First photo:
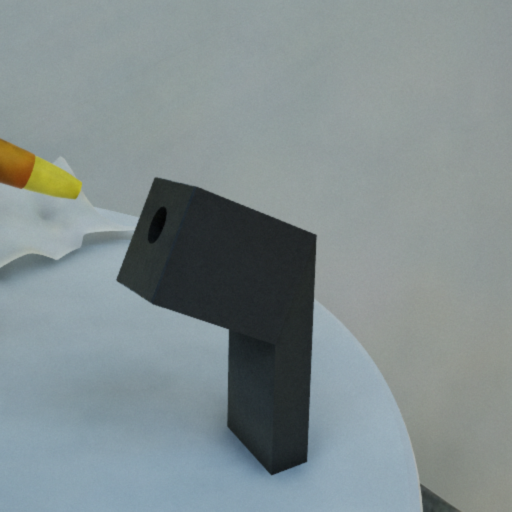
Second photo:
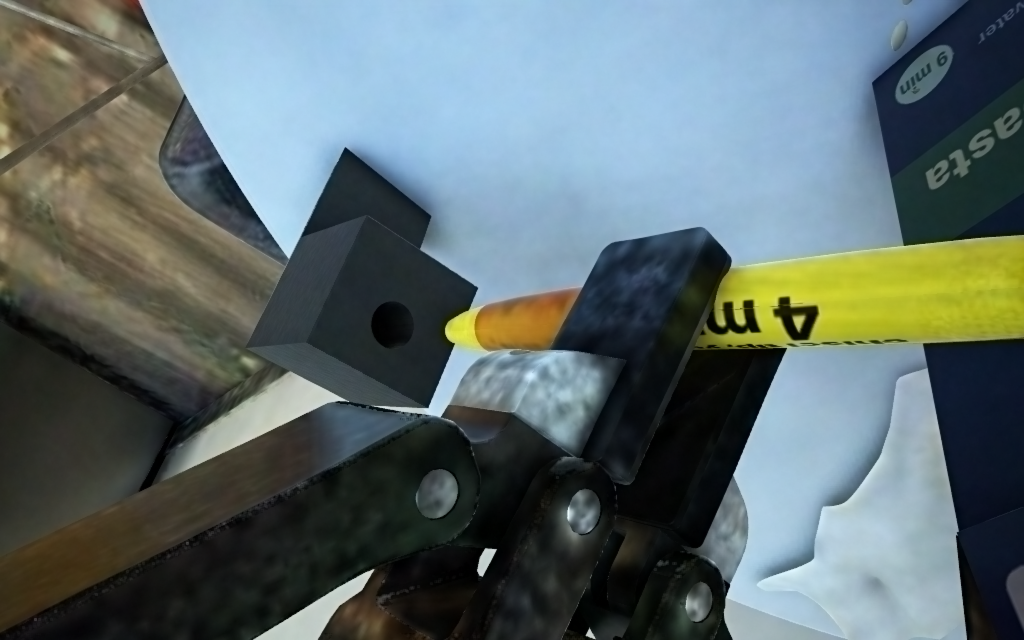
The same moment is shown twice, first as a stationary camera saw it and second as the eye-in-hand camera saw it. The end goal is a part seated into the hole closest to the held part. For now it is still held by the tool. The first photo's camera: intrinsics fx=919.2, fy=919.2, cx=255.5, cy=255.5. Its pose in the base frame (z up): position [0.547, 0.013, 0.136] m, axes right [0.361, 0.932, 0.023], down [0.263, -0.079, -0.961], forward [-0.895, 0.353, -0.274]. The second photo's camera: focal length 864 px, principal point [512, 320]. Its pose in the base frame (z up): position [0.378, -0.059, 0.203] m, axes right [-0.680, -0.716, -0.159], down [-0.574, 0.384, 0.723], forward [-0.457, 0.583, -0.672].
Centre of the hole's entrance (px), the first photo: [157, 225]
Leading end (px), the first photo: [79, 191]
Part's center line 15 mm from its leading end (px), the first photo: [27, 171]
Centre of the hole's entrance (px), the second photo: [392, 325]
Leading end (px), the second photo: [454, 331]
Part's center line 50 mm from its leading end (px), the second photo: [616, 317]
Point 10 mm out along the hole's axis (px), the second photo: [414, 322]
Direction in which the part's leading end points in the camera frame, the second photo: [-0.59, 0.06, 0.80]
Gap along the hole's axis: 23.1 mm
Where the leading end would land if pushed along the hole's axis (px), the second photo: [401, 335]
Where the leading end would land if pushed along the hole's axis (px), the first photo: [155, 219]

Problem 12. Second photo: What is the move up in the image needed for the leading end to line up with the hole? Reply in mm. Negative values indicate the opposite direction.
+2.7

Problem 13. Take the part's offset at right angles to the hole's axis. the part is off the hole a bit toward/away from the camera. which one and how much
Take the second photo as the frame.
away, 1.9 mm

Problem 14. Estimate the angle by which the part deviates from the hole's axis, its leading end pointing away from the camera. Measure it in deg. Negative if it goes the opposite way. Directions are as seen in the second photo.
0
